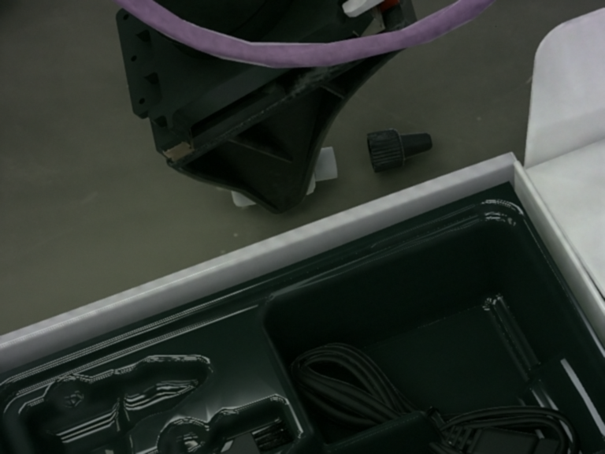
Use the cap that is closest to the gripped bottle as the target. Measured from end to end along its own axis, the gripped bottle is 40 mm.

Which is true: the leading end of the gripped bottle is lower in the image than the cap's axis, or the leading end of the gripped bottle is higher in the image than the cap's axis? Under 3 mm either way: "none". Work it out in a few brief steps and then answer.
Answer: Leading end at (334, 162), cap at (370, 153)
Gap along the axis ≈ 14.8 mm
Pushed straight in, it lands at (372, 154)
Its miss has a component of 1.4 px down in the image
Scale that way ≈ 2.63 px/mm
Offset = 1.4 / 2.63 = 0.5 mm
Final answer: none

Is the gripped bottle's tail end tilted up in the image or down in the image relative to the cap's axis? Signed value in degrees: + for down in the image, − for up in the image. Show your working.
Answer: Leading end at (334, 162)
10 mm back along its center line: (308, 166)
If it were straight, that would be at (308, 167)
The difference has a component of 0.8 px up in the image
At about 2.64 px/mm, that's 0.8 / 2.64 = 0.3 mm
Its tail end leans asin(0.3 / 10) = 2° that way, so its leading end points down in the image
Final answer: -2

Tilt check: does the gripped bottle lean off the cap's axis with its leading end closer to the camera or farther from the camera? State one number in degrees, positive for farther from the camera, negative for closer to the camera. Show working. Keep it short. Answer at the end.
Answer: If it were straight, the gripped bottle would be seen about 86° from end-on
It's seen about 85° from end-on
Its tail end leans 86 - 85 = 1° closer to the camera, so its leading end points farther from the camera
Final answer: 1
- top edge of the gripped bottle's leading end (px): (331, 146)
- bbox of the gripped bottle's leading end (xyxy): [331, 147, 337, 177]
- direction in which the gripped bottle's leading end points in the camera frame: [0.98, -0.17, 0.07]
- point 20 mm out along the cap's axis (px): (319, 163)
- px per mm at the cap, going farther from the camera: 0.2
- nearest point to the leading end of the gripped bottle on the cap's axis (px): (332, 161)
